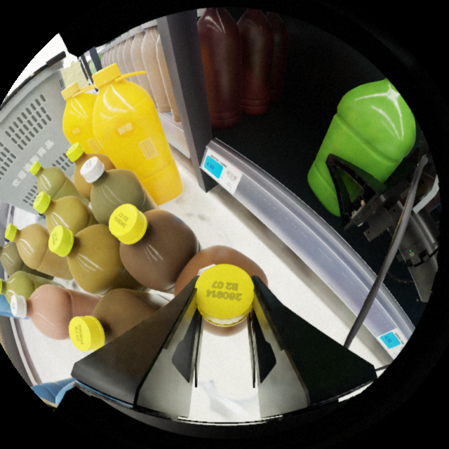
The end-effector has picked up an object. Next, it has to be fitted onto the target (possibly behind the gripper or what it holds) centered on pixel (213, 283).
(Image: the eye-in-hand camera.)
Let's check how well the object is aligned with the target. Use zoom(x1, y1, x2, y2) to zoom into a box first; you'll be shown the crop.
zoom(170, 240, 280, 350)
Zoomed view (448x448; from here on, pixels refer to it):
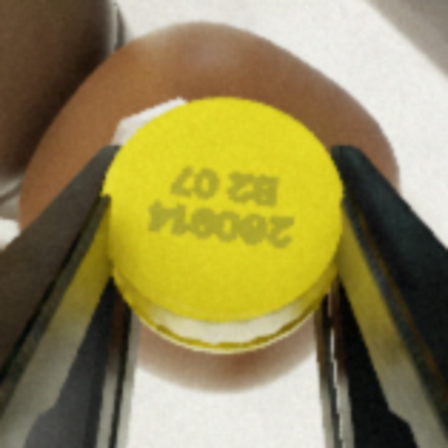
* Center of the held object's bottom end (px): (224, 242)
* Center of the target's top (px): (176, 177)
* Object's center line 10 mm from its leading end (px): (223, 220)
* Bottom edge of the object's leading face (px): (223, 353)
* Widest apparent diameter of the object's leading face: 227 px
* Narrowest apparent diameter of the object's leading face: 210 px
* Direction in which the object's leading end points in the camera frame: [0.01, 0.66, 0.75]
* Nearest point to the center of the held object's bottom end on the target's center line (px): (169, 172)
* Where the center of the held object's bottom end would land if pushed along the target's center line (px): (226, 243)
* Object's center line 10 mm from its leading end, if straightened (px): (220, 241)

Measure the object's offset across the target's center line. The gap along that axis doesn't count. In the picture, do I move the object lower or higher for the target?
Move it higher in the picture.

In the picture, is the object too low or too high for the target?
It's too low in the picture.

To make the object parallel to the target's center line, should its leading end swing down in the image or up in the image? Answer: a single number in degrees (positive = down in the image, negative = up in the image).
-16.3

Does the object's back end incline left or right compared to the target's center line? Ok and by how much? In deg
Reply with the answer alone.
Right, 1.9 degrees
